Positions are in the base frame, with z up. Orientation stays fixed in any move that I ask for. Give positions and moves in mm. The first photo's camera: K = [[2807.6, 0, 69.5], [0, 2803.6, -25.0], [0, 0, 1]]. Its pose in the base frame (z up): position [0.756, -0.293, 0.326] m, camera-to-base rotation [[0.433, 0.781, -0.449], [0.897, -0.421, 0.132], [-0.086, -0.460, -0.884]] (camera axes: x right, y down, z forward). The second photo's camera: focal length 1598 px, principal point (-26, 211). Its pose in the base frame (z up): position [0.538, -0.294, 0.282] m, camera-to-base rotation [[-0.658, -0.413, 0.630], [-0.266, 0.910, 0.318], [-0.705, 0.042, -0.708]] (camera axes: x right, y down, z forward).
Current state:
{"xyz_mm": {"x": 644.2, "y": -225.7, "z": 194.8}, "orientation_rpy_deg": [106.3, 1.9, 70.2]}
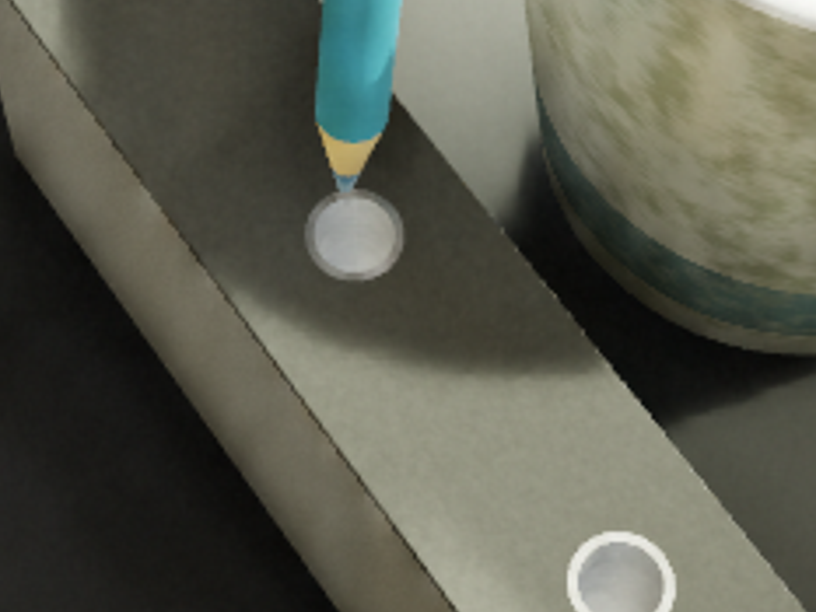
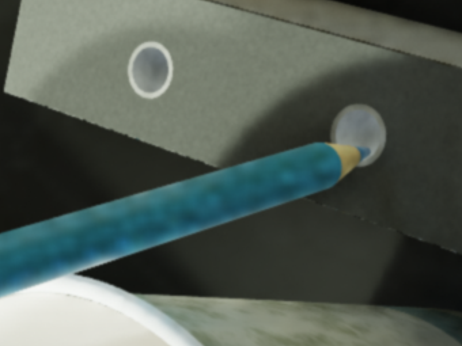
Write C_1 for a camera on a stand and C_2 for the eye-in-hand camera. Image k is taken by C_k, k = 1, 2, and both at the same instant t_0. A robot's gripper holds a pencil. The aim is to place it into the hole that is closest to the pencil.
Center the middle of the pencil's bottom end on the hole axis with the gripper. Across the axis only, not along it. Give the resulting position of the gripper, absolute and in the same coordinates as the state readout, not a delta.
{"x": 648.1, "y": -226.7, "z": 194.8}
